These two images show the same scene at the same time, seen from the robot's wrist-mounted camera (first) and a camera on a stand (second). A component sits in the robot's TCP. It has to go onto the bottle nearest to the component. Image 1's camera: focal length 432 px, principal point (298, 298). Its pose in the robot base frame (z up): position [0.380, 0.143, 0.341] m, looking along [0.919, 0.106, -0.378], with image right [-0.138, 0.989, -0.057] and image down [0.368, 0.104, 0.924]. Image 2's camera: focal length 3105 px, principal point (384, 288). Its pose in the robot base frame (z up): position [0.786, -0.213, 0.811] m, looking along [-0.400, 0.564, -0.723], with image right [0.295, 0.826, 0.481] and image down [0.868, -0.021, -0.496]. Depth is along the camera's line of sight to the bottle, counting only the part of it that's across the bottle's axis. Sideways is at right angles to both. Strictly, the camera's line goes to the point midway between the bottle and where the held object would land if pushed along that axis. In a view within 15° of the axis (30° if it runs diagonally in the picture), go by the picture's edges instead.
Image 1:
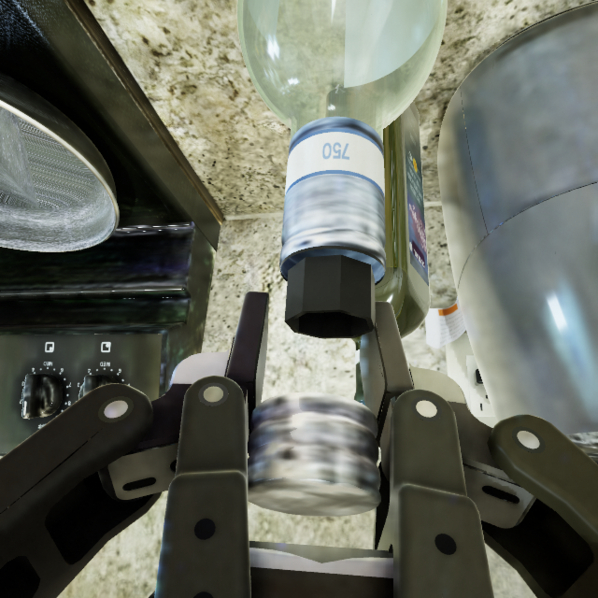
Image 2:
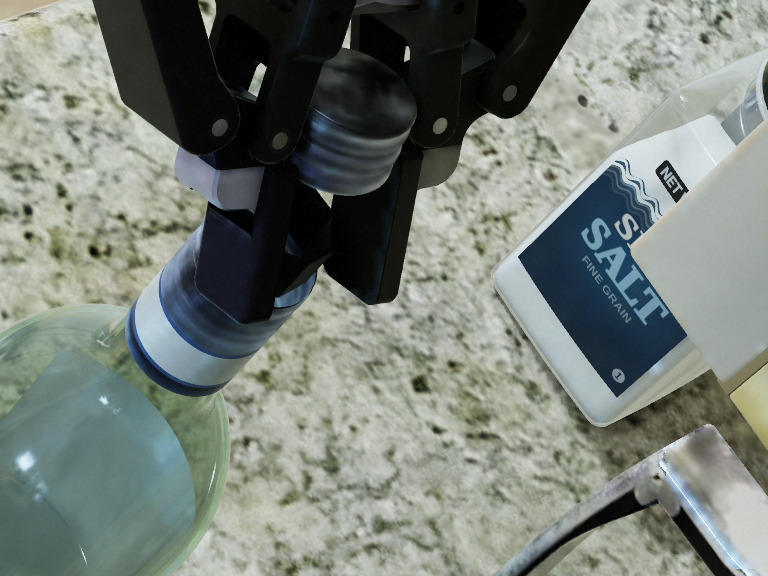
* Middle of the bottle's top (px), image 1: (330, 325)
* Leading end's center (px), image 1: (314, 419)
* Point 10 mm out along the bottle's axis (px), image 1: (329, 362)
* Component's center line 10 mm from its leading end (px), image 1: (312, 462)
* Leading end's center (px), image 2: (326, 151)
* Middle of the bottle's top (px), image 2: (292, 217)
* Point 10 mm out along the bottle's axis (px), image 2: (312, 194)
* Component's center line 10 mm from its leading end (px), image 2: (341, 117)
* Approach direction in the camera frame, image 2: [-0.48, 0.50, 0.72]
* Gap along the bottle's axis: 25 mm
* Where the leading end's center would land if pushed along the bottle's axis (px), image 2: (274, 208)
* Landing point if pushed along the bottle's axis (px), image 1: (318, 321)

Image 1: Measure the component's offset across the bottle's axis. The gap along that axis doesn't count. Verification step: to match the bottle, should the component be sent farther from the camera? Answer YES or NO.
YES

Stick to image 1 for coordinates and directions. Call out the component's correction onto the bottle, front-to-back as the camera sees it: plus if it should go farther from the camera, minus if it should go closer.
+3 mm

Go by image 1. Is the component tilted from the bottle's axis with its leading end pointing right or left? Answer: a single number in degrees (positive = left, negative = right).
0.2

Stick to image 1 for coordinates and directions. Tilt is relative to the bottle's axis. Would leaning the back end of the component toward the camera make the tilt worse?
Yes

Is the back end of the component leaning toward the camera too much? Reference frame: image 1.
Yes
